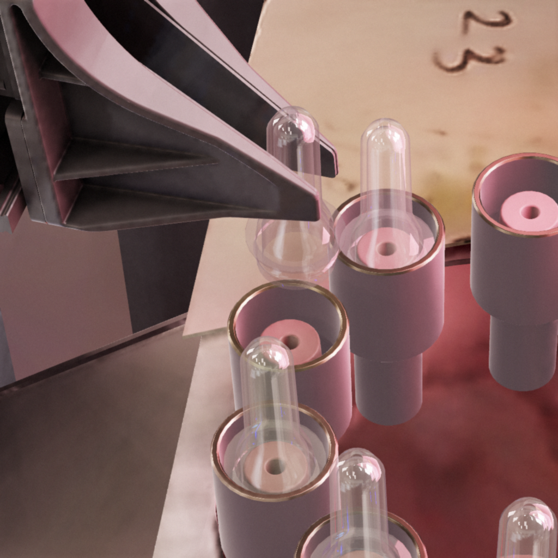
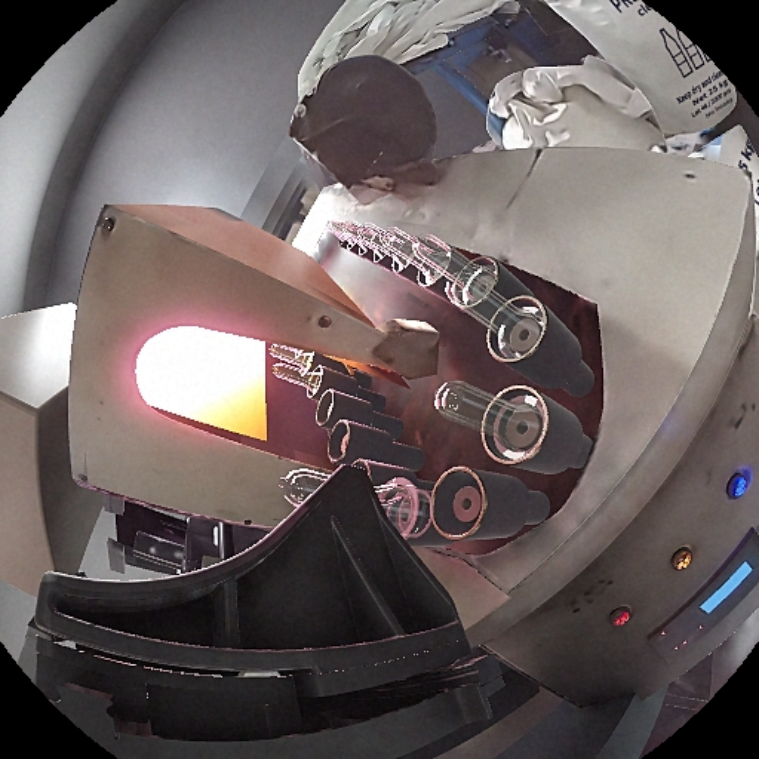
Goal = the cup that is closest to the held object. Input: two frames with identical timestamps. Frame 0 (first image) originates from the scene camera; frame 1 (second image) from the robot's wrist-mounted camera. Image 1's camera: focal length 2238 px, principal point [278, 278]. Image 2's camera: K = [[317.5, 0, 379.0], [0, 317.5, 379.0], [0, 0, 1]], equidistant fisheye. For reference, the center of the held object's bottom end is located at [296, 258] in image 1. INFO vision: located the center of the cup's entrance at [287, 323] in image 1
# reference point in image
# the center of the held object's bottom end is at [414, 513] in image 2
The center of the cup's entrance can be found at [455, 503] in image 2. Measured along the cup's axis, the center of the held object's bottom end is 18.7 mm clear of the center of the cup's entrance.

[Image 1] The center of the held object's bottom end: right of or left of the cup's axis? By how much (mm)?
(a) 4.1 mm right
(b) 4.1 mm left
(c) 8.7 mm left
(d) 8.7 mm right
a
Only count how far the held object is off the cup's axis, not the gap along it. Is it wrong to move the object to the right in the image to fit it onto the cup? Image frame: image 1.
Yes
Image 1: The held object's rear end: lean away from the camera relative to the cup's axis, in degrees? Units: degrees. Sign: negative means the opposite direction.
-4
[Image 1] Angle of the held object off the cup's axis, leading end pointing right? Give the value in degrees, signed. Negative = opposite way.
-1
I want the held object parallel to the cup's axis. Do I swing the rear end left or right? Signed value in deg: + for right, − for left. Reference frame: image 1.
-1
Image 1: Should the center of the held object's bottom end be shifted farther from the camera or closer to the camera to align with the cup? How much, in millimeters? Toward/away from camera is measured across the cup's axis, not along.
Closer, 10.9 mm
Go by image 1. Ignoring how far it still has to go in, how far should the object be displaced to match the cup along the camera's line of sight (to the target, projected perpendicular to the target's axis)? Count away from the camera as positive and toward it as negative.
-10.9 mm
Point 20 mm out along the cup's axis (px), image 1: [284, 282]
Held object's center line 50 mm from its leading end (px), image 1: [293, 155]
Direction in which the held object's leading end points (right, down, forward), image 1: [0.02, 0.61, 0.79]
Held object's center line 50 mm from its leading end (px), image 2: [325, 494]
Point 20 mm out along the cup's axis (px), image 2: [427, 500]
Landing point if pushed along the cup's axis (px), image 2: [441, 515]
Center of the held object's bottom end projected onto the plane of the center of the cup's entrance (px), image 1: [298, 297]
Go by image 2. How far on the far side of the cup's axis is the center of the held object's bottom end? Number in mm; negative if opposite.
9.5
